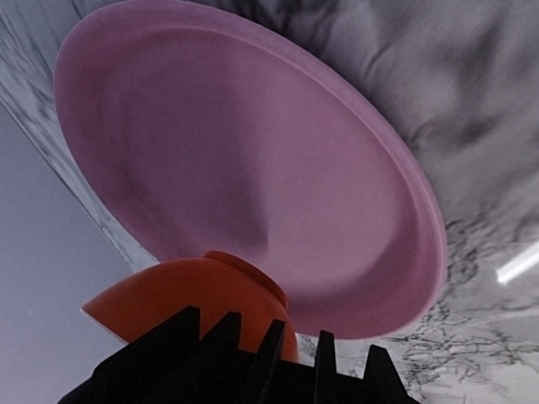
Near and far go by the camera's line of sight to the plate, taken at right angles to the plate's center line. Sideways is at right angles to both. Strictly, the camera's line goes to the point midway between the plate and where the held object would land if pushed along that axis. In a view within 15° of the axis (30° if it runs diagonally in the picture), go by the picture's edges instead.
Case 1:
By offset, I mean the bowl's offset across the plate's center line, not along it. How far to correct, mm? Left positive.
23.7 mm
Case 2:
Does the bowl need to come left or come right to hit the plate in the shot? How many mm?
Left, 23.7 mm
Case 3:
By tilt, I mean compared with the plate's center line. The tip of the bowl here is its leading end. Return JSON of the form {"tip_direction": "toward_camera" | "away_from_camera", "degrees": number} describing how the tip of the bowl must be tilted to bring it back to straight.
{"tip_direction": "away_from_camera", "degrees": 3.2}
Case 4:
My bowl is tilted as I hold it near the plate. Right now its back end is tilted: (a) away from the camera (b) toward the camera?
a
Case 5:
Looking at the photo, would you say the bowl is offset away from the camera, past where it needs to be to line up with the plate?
Yes
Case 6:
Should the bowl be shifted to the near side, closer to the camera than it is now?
Yes
